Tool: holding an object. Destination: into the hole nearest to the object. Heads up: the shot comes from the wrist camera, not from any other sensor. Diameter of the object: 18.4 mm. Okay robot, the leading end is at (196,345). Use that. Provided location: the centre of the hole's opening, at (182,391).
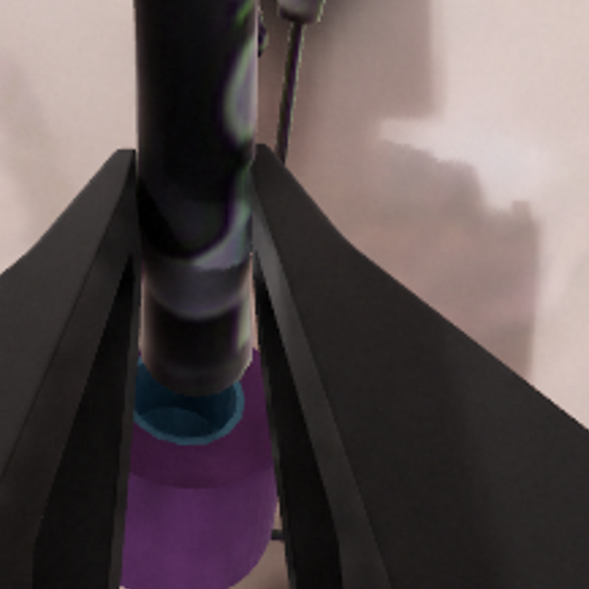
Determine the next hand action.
Tilt the object's rear end 5° right and 17° away from the camera, pivoting on its leading end. Shift the object 1.3 mm left and 8.8 mm away from the camera. Then slide it straight in.
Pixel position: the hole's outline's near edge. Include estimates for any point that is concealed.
(176,437)
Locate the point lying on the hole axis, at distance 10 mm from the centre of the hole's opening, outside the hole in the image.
(189,343)
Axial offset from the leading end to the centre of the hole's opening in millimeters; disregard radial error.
16.9 mm
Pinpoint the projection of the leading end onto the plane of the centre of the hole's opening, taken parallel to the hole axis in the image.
(184,433)
